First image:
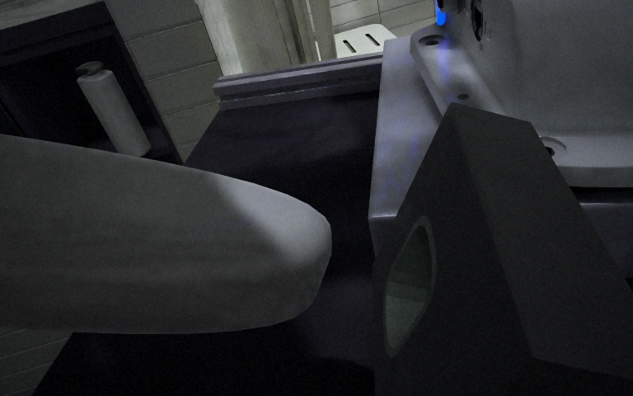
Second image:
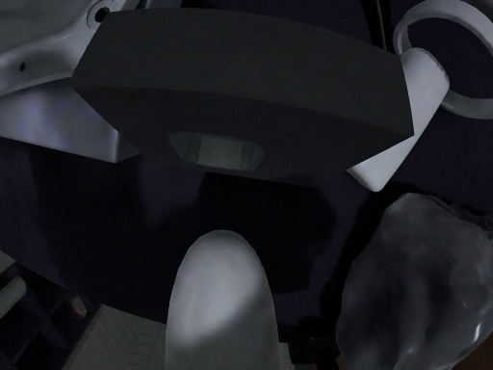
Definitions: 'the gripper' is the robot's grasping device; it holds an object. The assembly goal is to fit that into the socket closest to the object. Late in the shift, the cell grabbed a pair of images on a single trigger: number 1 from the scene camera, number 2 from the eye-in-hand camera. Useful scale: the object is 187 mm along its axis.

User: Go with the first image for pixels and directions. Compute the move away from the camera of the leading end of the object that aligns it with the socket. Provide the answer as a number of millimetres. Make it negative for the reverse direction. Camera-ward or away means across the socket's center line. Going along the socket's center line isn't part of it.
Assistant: 11
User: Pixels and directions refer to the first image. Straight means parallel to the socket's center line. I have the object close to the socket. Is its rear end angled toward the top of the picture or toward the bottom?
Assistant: Bottom
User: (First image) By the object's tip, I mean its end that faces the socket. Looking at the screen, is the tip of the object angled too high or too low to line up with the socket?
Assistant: Too high
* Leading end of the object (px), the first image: [324, 265]
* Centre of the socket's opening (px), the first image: [405, 286]
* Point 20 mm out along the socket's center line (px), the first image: [344, 272]
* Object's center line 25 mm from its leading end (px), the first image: [236, 255]
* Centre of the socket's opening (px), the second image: [216, 155]
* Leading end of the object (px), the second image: [222, 230]
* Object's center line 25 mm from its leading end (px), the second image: [222, 300]
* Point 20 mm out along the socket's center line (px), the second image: [208, 205]
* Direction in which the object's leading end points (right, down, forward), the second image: [0.01, -0.99, 0.16]
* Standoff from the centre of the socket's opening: 28 mm
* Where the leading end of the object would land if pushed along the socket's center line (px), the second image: [234, 151]
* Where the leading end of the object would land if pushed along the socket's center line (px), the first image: [418, 286]
